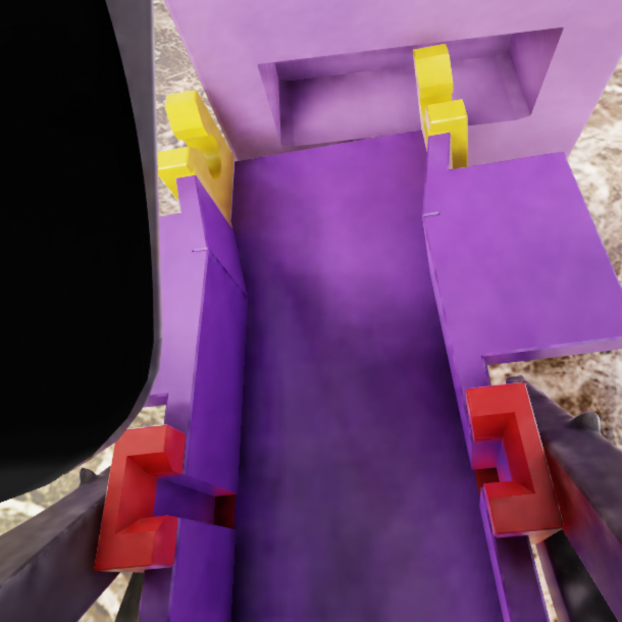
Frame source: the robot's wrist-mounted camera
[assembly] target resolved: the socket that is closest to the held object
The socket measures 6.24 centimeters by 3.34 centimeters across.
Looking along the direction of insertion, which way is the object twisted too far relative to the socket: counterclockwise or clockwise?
counterclockwise

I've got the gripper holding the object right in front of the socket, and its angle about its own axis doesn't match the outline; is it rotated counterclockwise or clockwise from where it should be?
It's rotated 6° counterclockwise from where it should be.

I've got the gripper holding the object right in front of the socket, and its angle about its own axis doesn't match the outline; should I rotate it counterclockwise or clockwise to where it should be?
Rotate it 6° clockwise.

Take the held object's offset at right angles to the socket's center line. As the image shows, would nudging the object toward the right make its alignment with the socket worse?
No

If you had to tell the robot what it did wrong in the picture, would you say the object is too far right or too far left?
I'd say it's too far left.

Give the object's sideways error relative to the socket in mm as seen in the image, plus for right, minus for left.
-20.6 mm

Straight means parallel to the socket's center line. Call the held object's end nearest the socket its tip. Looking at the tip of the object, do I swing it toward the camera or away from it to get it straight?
Toward

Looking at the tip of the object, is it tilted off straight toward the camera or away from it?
Away

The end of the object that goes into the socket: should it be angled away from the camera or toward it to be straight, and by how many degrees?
Toward the camera, 6°
